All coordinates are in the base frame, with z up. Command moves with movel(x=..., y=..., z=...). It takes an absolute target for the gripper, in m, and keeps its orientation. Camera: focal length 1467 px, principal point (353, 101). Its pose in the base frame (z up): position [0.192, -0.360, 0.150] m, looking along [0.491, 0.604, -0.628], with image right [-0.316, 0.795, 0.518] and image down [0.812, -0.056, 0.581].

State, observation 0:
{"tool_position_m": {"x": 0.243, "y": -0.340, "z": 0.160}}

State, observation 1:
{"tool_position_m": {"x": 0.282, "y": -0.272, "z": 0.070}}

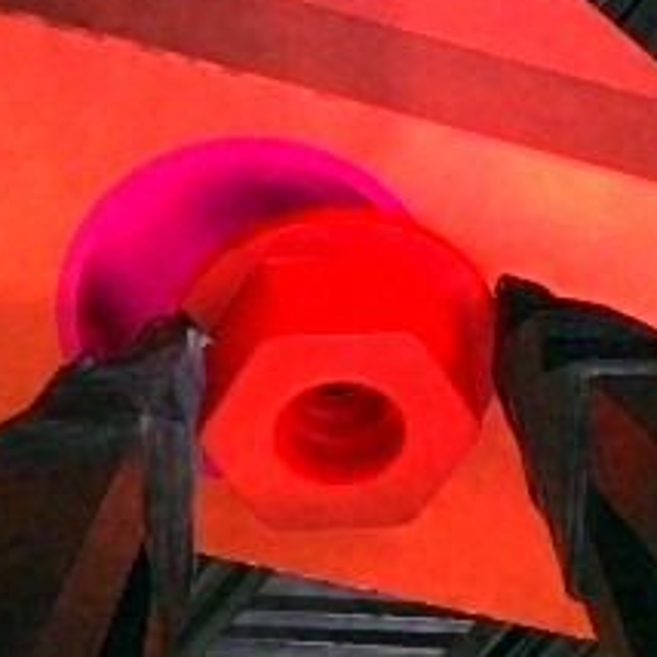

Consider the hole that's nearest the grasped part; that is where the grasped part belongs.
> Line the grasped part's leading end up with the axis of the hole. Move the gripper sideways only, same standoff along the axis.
movel(x=0.287, y=-0.279, z=0.066)
